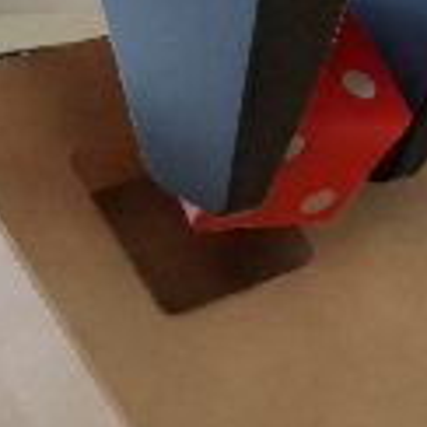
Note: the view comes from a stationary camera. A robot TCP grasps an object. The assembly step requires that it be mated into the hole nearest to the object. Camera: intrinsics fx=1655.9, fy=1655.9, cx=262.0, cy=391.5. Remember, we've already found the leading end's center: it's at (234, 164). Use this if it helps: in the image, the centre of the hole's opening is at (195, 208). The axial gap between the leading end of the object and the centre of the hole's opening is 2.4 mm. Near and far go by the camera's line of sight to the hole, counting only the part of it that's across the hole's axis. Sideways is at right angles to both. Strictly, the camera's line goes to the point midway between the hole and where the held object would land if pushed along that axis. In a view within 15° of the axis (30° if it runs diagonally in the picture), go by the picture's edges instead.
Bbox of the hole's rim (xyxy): [58, 107, 324, 319]
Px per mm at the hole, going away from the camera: 8.1
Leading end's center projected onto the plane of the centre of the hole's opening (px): (222, 180)

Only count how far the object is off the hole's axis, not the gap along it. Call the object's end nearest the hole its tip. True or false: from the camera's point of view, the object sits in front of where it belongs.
False

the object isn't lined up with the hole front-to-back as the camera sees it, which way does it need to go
forward, toward the camera

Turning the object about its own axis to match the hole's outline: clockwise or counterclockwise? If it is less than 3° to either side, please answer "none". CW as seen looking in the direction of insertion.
Counterclockwise

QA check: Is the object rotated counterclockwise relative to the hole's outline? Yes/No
No

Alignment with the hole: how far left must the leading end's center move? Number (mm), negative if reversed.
1

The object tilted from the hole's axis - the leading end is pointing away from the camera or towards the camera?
Towards

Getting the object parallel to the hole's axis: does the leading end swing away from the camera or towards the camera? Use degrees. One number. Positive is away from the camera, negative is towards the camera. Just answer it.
4
